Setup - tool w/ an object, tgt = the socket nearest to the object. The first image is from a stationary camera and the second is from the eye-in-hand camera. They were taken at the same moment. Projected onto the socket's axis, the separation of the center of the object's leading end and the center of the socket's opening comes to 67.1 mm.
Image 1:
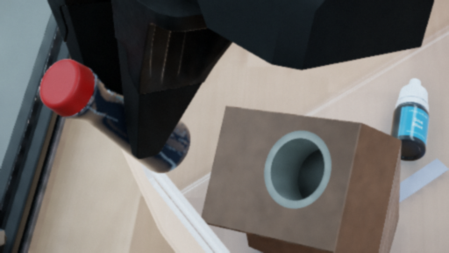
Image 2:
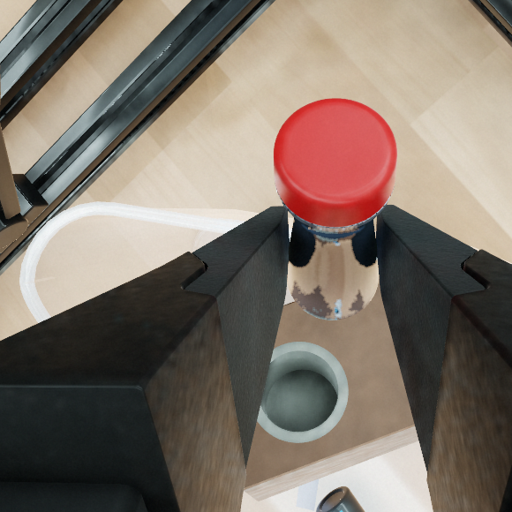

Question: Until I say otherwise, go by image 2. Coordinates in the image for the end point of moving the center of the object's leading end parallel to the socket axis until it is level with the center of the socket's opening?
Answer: (335, 360)
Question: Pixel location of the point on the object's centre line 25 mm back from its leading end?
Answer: (332, 240)
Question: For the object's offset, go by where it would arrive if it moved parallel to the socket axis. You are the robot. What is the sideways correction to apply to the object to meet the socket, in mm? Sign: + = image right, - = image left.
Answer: -14 mm
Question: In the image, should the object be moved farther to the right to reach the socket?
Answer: No
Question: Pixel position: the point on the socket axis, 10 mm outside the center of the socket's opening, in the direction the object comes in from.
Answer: (296, 381)
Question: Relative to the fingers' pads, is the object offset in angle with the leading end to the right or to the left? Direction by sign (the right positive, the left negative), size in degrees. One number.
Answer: -1
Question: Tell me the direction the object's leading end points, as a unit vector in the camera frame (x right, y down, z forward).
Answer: [0.06, 0.39, 0.92]
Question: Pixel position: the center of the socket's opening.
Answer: (298, 389)
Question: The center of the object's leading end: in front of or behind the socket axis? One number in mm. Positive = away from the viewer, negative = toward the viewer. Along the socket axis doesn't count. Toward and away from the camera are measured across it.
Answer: +8
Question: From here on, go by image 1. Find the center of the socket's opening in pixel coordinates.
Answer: (296, 169)
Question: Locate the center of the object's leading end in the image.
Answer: (167, 146)
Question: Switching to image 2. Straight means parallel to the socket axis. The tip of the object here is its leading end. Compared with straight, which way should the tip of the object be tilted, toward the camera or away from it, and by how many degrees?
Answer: Toward the camera, 9°
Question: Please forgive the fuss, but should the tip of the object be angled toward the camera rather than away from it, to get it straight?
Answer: Yes
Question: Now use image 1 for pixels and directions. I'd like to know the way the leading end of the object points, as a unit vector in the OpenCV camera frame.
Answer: [0.53, 0.35, 0.77]
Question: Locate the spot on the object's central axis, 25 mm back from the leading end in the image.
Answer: (127, 122)
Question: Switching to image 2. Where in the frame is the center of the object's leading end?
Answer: (332, 275)
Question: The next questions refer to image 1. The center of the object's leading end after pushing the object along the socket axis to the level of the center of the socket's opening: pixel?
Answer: (265, 175)
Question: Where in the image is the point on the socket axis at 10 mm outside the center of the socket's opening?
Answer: (284, 165)
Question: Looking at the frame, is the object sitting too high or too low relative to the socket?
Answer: Too low
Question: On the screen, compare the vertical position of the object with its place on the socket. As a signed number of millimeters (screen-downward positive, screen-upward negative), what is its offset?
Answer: +7 mm
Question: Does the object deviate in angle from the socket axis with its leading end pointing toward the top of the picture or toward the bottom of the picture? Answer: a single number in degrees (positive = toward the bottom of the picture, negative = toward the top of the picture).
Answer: +9
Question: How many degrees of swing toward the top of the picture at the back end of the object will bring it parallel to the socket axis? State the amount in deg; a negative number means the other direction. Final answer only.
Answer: -9
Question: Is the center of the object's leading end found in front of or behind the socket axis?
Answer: behind
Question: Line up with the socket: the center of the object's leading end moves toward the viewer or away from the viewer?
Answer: toward
